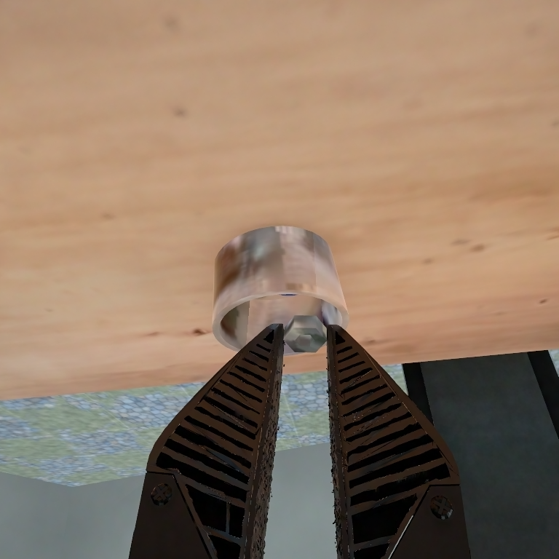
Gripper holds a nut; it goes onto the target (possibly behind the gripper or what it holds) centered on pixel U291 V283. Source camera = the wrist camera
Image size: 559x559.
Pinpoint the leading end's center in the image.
(305, 328)
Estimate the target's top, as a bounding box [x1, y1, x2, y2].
[266, 269, 315, 296]
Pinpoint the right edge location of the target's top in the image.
(315, 281)
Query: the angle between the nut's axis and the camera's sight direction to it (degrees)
48°
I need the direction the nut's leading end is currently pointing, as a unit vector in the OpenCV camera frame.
[0.07, -0.67, 0.74]
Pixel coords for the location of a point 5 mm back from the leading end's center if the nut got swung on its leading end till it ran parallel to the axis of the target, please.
(306, 342)
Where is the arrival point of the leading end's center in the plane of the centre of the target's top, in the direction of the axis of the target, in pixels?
(301, 281)
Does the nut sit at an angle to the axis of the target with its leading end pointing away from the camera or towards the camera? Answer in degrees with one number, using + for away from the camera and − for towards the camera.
14
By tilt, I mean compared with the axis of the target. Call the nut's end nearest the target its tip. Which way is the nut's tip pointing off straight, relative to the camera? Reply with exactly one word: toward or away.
away
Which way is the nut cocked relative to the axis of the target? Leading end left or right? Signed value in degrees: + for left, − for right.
-5
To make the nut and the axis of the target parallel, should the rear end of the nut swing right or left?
right
